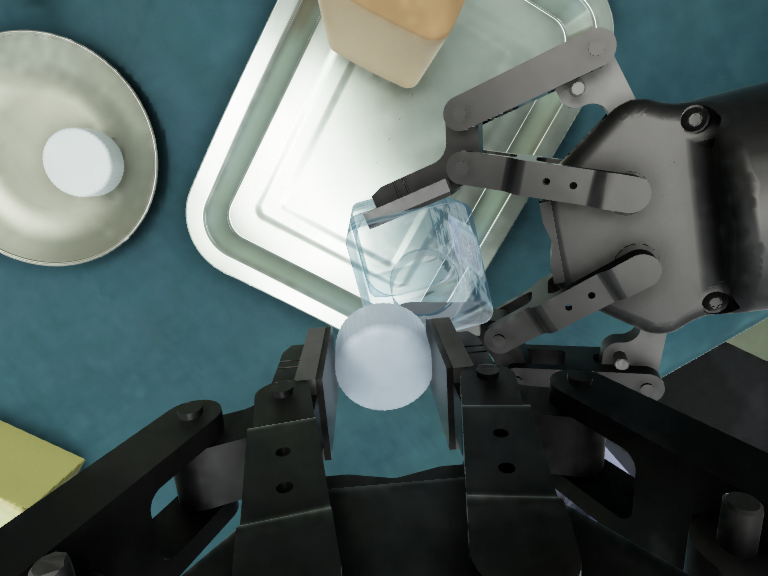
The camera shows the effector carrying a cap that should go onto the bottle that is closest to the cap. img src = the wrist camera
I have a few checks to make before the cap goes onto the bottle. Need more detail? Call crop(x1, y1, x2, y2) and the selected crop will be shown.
crop(210, 180, 520, 490)
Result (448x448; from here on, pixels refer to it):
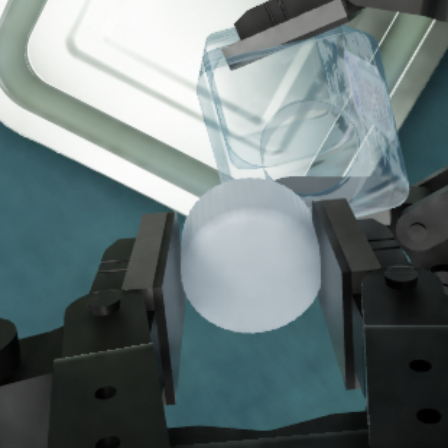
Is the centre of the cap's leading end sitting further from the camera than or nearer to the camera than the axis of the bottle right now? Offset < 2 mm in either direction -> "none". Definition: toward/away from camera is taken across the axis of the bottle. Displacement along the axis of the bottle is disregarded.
Further
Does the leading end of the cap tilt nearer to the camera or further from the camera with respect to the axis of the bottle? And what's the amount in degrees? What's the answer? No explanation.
Nearer, 9 degrees
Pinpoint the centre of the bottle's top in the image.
[307, 145]
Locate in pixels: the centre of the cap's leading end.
[249, 238]
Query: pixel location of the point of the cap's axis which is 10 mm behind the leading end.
[251, 261]
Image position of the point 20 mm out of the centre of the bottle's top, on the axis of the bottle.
[318, 164]
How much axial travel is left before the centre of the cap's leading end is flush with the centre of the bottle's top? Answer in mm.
Hard to tell from nearly end-on: about 20 to 40 mm. A side view would help.
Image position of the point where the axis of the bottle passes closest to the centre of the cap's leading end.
[320, 169]
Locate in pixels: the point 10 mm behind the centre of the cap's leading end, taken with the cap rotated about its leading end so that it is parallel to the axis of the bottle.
[251, 254]
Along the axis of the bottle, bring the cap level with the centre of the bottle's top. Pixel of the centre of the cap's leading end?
[245, 206]
